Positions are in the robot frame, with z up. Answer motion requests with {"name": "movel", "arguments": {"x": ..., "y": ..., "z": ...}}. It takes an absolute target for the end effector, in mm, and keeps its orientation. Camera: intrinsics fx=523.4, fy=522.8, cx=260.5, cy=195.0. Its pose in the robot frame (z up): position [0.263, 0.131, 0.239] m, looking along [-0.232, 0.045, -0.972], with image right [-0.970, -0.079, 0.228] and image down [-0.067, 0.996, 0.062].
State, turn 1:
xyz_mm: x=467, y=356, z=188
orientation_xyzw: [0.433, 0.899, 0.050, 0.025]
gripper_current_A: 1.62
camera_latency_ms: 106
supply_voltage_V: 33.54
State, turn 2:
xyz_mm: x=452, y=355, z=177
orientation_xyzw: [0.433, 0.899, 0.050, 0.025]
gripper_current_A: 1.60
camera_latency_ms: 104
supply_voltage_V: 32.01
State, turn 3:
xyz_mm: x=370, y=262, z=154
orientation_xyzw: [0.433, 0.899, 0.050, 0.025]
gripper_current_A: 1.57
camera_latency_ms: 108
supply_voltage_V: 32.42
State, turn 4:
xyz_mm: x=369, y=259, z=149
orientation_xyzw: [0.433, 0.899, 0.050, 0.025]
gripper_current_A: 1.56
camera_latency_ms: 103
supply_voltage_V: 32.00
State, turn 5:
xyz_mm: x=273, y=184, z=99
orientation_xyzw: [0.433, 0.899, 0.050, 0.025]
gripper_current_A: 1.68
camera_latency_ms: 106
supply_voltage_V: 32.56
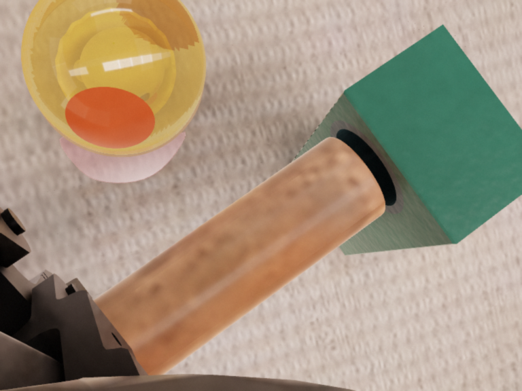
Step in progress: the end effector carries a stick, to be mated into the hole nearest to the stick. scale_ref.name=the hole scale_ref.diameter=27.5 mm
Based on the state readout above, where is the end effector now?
x=273, y=184, z=99
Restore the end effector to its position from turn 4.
{"name": "movel", "arguments": {"x": 369, "y": 259, "z": 149}}
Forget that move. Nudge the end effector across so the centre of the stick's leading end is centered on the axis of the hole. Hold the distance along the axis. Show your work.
Now at x=273, y=184, z=99
Move by x=-2, y=2, z=-10
x: 273 - 2 = 271
y: 184 + 2 = 186
z: 99 - 10 = 89
So: {"name": "movel", "arguments": {"x": 271, "y": 186, "z": 89}}
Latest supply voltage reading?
32.56 V
